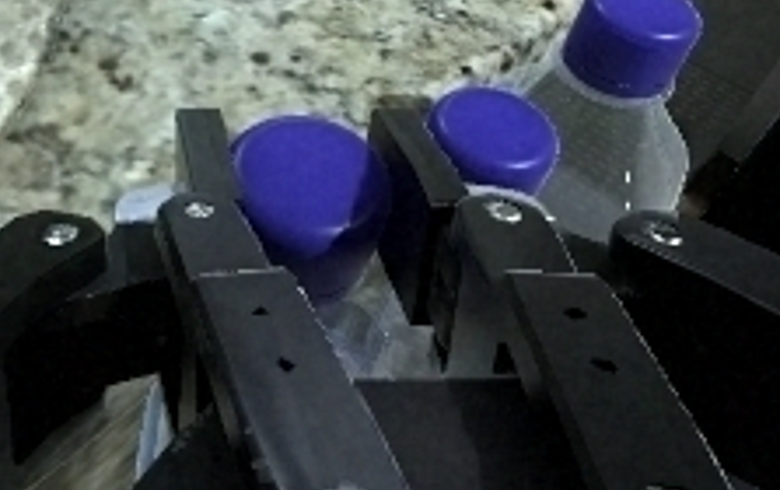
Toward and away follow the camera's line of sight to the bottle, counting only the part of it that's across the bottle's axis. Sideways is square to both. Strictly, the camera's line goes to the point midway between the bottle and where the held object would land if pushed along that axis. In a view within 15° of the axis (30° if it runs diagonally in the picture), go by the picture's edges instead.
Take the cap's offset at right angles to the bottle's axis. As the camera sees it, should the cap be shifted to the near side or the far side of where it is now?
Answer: the near side
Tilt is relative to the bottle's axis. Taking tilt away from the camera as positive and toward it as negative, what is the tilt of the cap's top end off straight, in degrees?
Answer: -3°
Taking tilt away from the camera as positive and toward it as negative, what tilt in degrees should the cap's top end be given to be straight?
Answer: +3°
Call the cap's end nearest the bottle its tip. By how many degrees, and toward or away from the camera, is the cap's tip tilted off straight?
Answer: 3 degrees, away from the camera.
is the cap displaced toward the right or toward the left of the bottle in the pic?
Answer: toward the left
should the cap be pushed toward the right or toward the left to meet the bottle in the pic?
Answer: toward the right
